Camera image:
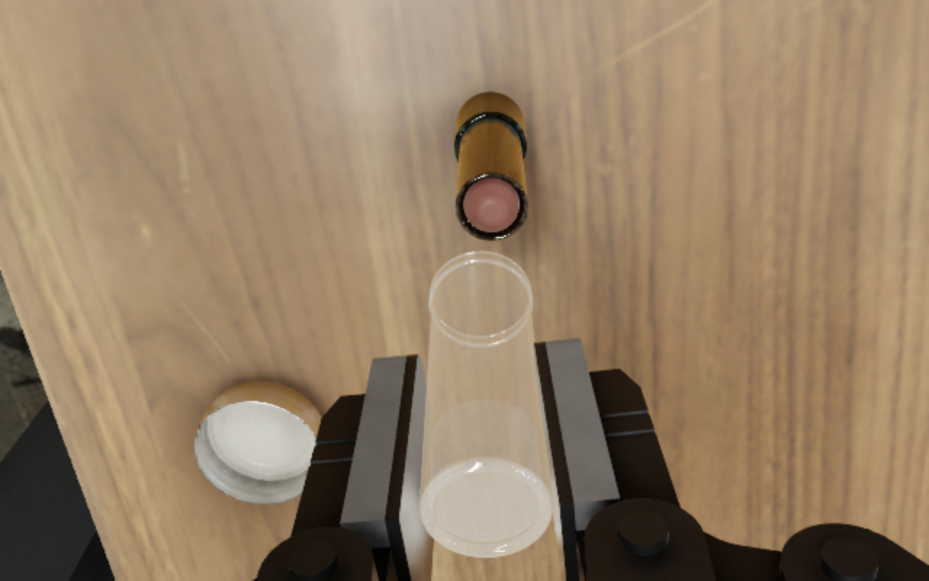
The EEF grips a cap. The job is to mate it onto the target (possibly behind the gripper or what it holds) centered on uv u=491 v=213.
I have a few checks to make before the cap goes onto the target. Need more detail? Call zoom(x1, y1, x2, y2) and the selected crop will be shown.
zoom(280, 110, 580, 410)
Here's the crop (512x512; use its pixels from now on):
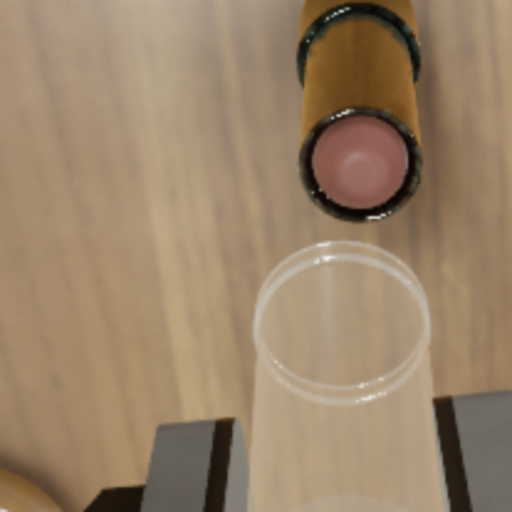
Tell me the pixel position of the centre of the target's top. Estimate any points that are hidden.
(360, 176)
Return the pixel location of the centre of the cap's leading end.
(341, 316)
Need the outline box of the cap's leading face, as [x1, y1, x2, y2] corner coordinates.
[255, 240, 427, 387]
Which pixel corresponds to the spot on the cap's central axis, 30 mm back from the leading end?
(346, 498)
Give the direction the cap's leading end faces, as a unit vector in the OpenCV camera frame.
[0.00, -0.52, 0.85]
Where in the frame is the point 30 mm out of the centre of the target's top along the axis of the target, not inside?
(362, 289)
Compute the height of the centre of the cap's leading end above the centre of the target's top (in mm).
27 mm
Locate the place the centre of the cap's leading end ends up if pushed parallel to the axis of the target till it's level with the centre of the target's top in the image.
(342, 210)
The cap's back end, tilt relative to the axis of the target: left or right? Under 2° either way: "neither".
neither
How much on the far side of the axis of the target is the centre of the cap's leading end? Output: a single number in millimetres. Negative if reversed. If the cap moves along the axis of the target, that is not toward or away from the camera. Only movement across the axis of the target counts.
4
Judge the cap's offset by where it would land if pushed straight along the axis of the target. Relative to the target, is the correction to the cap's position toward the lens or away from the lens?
Toward the lens
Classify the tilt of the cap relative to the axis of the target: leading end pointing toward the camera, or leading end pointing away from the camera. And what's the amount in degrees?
Toward, 5°
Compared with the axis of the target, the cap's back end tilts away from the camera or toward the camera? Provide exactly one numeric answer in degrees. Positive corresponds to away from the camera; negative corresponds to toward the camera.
5
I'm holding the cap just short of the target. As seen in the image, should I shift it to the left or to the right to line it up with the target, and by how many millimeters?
To the right, 2 mm
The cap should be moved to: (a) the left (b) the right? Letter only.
b
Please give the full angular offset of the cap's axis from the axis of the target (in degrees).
5°
